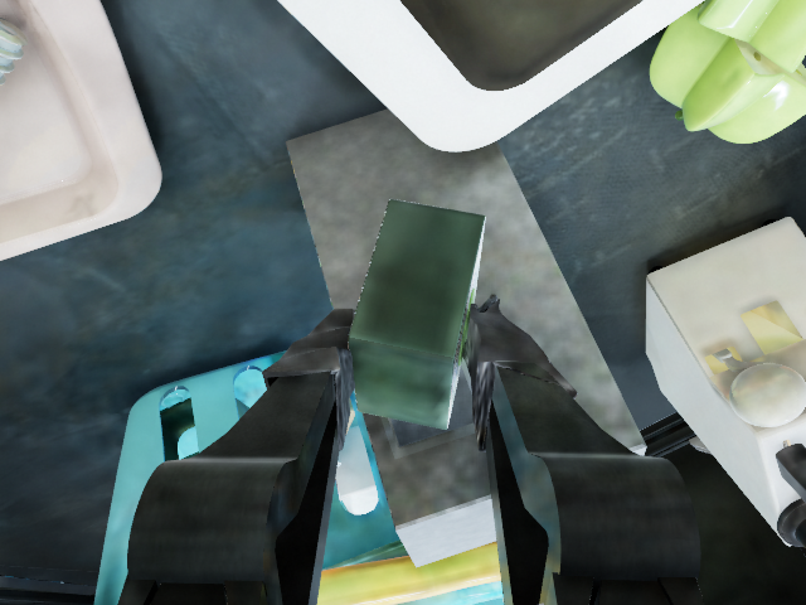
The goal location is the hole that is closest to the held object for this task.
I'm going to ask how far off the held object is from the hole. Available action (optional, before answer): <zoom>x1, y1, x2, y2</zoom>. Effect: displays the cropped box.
<zoom>320, 240, 580, 500</zoom>
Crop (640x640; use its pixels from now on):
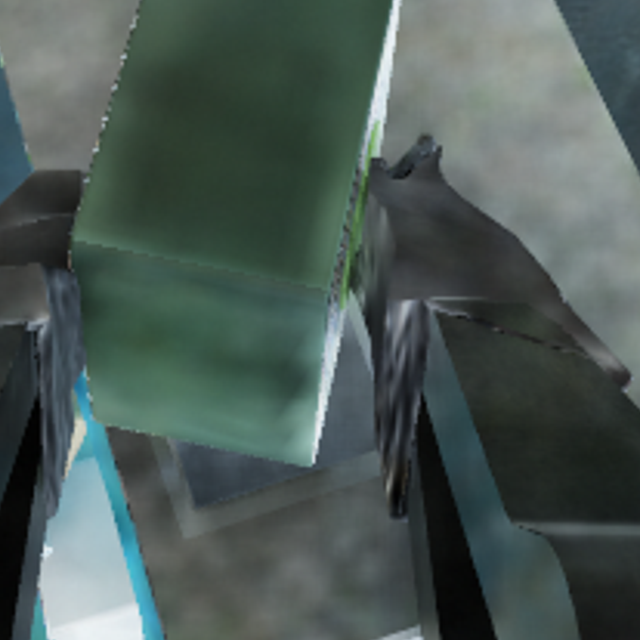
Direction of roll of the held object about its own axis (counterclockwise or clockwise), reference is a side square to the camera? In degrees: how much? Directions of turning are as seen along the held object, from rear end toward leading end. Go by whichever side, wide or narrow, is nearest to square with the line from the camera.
11° clockwise
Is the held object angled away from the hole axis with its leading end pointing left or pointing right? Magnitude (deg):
7° left
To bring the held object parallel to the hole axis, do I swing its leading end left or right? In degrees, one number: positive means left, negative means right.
-7
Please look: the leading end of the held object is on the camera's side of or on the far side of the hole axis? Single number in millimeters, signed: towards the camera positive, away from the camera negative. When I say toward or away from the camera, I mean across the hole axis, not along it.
-0.2
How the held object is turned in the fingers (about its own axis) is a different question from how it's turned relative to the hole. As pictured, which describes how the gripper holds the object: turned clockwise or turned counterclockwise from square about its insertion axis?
It's held turned clockwise from square.
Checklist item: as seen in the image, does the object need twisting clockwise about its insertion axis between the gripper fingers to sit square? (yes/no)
No
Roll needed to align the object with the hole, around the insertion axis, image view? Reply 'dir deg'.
ccw 29
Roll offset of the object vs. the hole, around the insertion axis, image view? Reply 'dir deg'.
cw 29
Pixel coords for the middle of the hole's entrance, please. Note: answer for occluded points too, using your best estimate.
(245, 309)
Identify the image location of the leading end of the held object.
(242, 283)
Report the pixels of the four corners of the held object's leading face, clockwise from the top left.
(181, 112), (380, 149), (311, 473), (93, 428)
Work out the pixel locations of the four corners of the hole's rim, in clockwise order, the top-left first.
(91, 193), (296, 126), (414, 437), (188, 512)
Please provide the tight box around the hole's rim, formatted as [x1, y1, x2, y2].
[91, 126, 414, 512]
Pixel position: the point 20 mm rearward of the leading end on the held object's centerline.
(244, 183)
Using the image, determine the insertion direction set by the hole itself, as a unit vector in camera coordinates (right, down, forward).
[0.14, 0.51, 0.85]
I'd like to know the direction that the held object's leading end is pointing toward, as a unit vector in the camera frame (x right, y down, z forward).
[0.01, 0.52, 0.86]
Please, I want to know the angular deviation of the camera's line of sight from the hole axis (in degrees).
27
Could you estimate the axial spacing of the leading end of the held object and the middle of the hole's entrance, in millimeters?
5.3
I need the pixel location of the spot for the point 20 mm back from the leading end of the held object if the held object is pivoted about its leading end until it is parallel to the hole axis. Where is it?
(216, 184)
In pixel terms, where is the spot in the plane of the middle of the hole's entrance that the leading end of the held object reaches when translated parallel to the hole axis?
(249, 306)
